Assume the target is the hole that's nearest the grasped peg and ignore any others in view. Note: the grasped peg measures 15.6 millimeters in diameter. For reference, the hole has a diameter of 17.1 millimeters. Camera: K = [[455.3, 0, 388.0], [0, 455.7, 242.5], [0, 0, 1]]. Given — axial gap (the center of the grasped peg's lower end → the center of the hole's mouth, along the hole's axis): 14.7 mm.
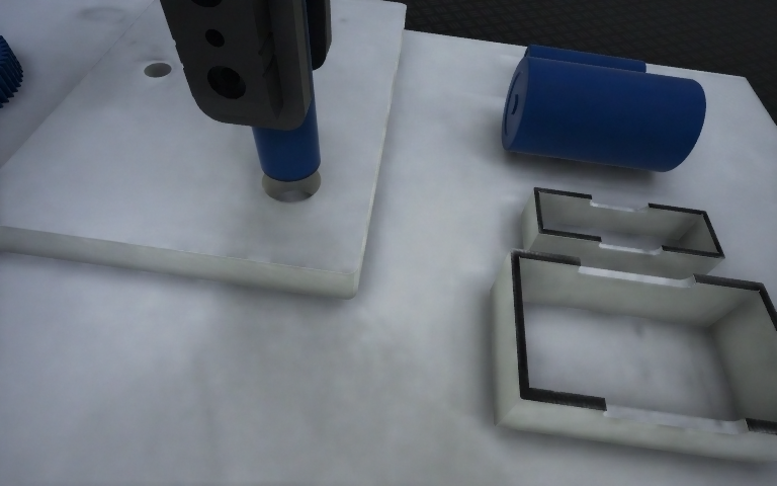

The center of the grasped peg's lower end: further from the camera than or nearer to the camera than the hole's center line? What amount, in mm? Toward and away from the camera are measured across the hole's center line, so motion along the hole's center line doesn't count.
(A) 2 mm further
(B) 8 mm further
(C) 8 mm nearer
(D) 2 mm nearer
C
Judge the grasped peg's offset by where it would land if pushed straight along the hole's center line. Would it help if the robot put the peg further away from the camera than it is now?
Yes
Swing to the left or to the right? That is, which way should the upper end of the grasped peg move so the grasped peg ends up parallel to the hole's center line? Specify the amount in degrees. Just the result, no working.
right, 2°
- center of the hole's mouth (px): x=291, y=180
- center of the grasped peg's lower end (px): x=290, y=162
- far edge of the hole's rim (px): x=289, y=160
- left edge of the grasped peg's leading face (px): x=260, y=165
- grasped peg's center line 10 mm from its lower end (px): x=285, y=131
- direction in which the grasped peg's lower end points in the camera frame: [-0.05, 0.60, 0.80]
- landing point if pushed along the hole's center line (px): x=295, y=199
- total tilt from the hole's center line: 2°
